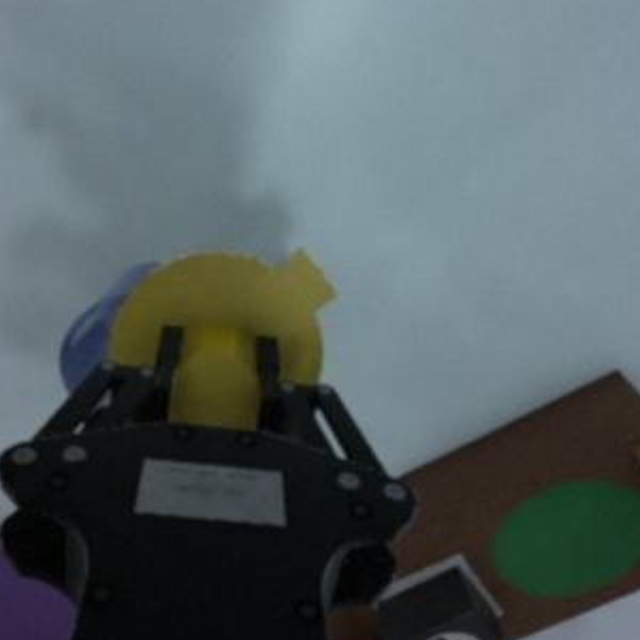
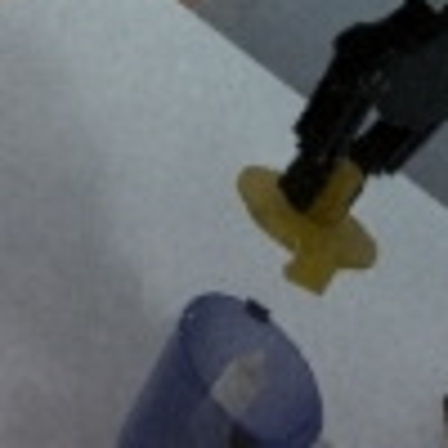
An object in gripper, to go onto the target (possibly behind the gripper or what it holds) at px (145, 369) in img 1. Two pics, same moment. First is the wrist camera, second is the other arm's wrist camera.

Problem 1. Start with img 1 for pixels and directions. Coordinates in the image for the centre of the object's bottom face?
(216, 344)
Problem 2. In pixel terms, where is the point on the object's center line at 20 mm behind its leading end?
(215, 368)
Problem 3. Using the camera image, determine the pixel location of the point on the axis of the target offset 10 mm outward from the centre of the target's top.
(142, 384)
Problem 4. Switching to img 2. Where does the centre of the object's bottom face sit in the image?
(294, 238)
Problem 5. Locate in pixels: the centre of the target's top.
(253, 365)
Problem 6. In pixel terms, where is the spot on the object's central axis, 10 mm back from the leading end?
(307, 216)
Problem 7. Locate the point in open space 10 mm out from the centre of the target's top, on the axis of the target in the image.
(270, 343)
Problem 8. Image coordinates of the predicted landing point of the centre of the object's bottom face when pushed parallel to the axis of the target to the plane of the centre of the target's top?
(252, 292)
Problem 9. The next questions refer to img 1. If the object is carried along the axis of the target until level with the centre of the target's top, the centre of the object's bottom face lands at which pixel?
(219, 304)
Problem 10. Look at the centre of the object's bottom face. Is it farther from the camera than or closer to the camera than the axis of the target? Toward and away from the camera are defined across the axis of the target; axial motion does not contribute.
closer
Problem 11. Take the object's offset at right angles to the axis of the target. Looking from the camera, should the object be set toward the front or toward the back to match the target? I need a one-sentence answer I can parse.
It should be set toward the back.
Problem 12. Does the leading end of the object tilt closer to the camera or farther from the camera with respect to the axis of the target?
farther
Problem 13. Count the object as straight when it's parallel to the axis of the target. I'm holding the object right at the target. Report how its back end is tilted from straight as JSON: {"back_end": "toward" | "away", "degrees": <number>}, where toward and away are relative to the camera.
{"back_end": "toward", "degrees": 10}
